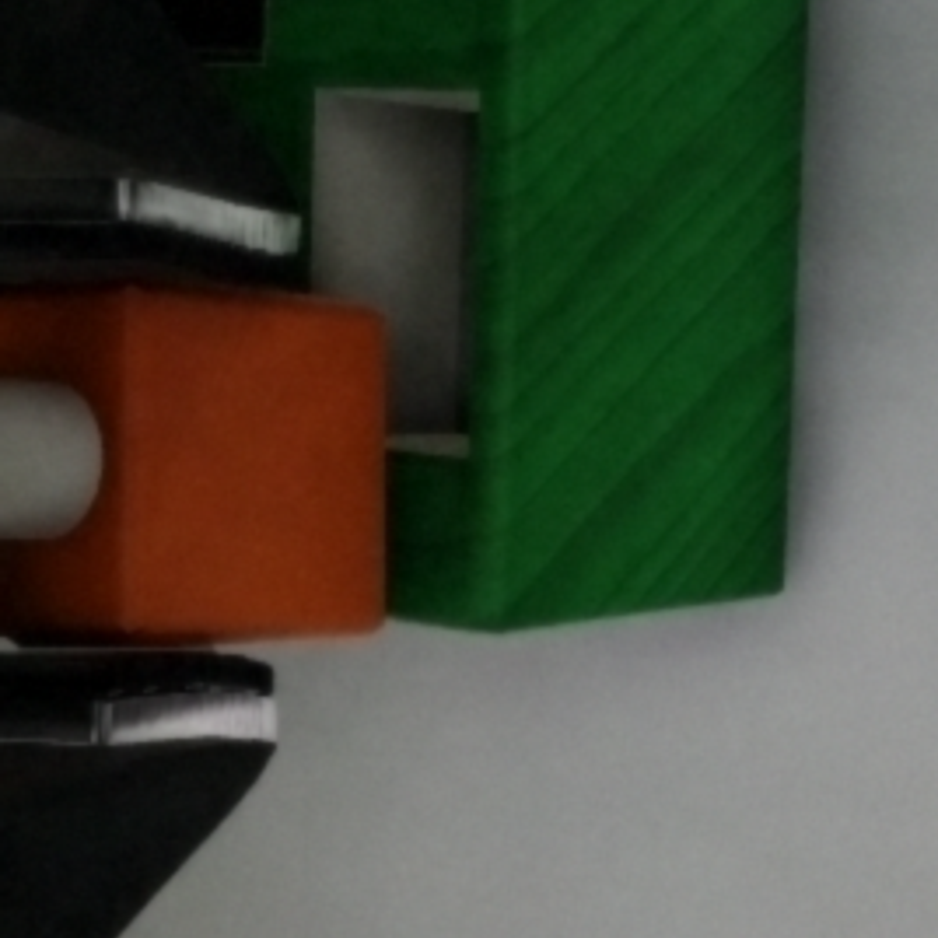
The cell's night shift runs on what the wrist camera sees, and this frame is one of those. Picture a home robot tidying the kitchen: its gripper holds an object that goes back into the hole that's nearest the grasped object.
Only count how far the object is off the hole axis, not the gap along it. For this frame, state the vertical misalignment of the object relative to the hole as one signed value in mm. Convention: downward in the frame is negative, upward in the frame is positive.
-14.7 mm
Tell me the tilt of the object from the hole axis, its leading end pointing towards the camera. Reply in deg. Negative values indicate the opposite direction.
-1
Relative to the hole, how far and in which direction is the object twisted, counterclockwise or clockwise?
It's twisted 7° counterclockwise.
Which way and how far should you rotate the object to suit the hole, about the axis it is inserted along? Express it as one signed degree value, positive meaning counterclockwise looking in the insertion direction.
-7°
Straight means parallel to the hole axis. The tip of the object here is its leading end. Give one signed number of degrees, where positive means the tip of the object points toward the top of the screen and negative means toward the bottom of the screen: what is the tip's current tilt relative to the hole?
-4
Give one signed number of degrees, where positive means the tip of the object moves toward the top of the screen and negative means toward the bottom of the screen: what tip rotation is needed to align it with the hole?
4
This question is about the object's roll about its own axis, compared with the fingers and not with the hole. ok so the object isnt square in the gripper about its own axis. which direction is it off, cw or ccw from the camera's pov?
ccw
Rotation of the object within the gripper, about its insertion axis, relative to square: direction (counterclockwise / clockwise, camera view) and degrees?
counterclockwise, 3°
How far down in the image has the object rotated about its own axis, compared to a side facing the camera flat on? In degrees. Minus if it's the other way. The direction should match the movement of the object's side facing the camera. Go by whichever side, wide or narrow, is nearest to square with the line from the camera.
-4
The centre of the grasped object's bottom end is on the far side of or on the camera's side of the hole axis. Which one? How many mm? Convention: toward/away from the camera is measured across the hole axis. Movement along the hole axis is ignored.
far side, 3.8 mm
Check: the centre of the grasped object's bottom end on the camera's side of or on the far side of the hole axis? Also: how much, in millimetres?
far side, 3.8 mm
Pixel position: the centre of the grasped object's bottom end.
(332, 474)
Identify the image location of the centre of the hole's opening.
(382, 270)
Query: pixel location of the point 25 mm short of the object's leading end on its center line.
(37, 460)
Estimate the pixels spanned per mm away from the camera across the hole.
10.2
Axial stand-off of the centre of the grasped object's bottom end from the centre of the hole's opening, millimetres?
1.5 mm
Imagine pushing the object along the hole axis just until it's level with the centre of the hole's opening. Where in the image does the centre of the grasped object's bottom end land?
(347, 473)
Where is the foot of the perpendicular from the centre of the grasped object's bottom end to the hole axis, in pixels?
(367, 269)
